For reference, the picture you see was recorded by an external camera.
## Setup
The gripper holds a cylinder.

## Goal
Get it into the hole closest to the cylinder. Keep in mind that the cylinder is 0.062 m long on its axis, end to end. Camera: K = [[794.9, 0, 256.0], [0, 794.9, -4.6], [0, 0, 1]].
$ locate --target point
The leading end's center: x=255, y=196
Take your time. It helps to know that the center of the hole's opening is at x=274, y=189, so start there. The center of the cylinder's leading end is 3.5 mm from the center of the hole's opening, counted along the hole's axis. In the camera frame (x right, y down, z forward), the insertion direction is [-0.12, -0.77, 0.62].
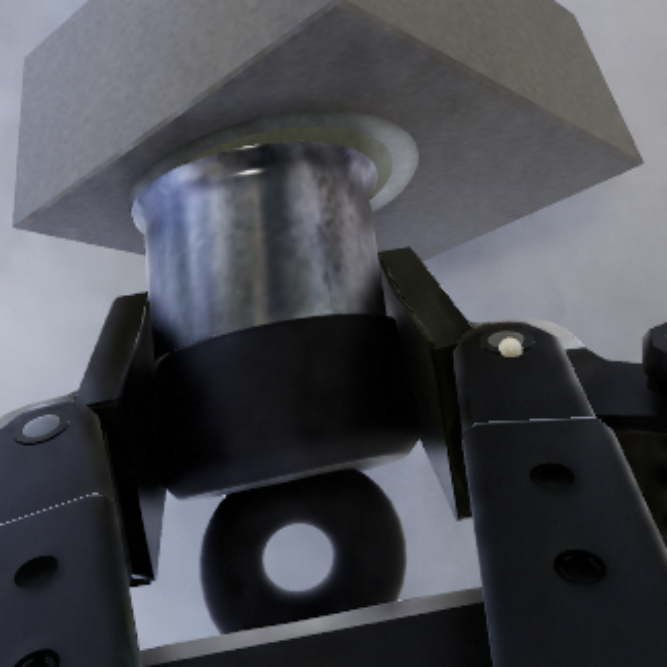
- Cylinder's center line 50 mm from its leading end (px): x=301, y=553
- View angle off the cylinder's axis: 69°
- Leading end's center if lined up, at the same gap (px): x=277, y=207
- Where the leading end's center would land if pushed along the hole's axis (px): x=252, y=177
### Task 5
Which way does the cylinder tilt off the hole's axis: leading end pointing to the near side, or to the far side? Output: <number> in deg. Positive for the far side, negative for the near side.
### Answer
-3
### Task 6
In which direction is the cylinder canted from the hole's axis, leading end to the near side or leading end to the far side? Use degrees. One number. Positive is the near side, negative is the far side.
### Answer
3
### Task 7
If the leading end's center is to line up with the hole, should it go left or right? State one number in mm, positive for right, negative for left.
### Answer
3.6
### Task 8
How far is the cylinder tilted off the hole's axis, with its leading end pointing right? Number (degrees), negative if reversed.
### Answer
0
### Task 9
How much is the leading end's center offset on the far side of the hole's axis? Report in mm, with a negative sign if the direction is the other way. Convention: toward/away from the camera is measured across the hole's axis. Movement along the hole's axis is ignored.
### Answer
-5.7
